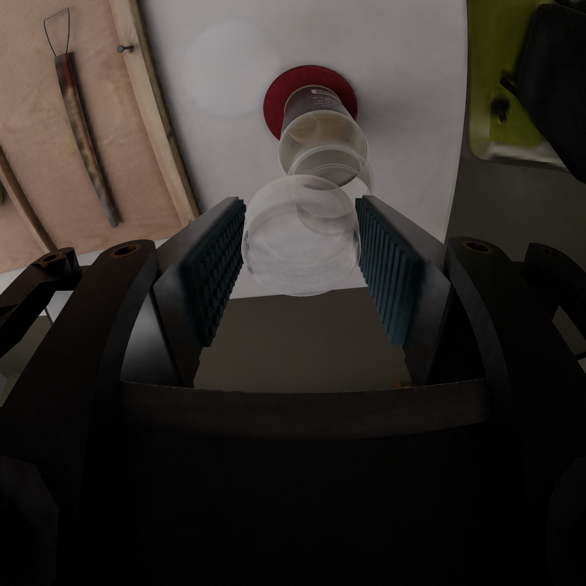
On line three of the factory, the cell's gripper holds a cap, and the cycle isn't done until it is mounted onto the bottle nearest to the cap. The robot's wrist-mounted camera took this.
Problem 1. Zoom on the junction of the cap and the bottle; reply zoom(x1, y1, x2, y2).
zoom(130, 90, 390, 350)
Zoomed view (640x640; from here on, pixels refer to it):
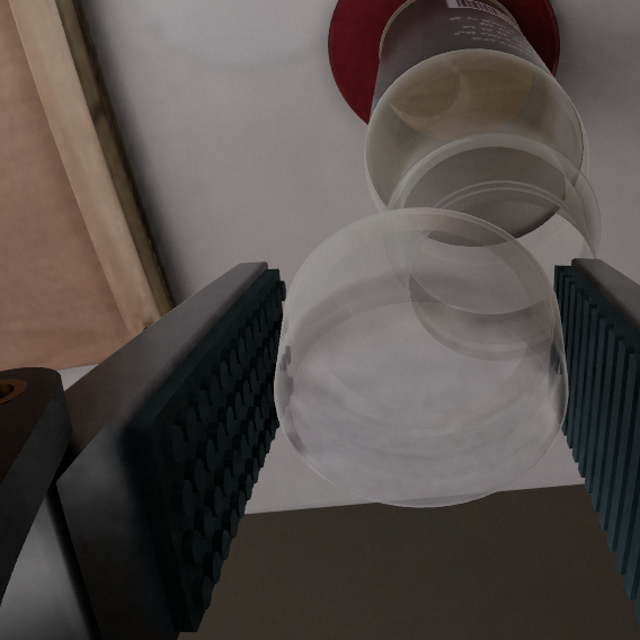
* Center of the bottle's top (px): (502, 277)
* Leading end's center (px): (421, 328)
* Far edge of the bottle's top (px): (507, 354)
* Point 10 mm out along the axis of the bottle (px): (508, 308)
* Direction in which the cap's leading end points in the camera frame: [0.03, -0.74, 0.67]
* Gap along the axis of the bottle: 16.2 mm
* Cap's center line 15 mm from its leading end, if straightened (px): (422, 388)
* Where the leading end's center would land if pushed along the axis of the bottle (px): (420, 276)
